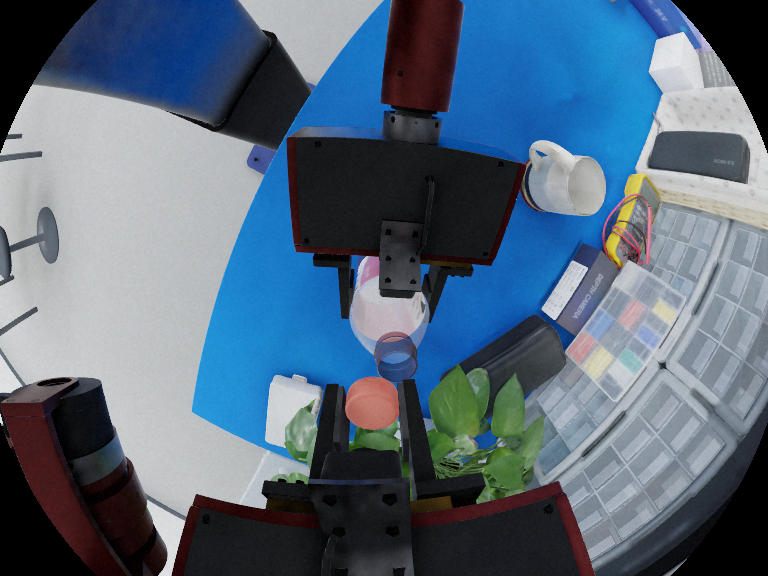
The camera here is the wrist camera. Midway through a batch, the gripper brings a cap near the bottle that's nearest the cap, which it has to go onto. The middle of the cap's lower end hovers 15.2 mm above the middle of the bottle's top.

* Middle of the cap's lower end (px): (372, 395)
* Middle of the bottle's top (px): (397, 367)
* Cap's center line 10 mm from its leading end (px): (372, 407)
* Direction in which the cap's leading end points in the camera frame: [-0.03, -0.32, 0.95]

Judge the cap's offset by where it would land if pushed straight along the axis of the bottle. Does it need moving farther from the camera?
No.

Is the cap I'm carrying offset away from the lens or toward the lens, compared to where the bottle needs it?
It's offset away from the lens.

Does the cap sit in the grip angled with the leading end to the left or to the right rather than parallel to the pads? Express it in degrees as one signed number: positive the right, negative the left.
0

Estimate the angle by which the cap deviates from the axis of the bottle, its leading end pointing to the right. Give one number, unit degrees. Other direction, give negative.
0
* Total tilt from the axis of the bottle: 2°
